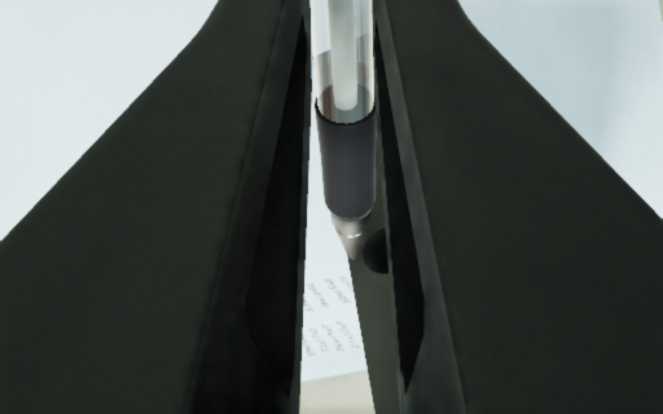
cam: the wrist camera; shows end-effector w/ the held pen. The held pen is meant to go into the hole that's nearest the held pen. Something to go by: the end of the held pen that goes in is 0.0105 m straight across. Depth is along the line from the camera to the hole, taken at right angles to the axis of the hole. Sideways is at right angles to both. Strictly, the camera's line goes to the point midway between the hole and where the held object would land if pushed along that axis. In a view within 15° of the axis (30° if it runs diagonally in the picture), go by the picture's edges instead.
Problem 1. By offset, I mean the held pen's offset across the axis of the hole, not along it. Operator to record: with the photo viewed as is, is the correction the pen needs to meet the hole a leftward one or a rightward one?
Rightward
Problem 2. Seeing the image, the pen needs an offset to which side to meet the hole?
The right
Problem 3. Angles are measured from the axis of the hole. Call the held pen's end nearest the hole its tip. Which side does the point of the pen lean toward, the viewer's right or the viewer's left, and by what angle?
The viewer's left, 20.0°
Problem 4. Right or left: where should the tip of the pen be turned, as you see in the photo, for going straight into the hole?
right
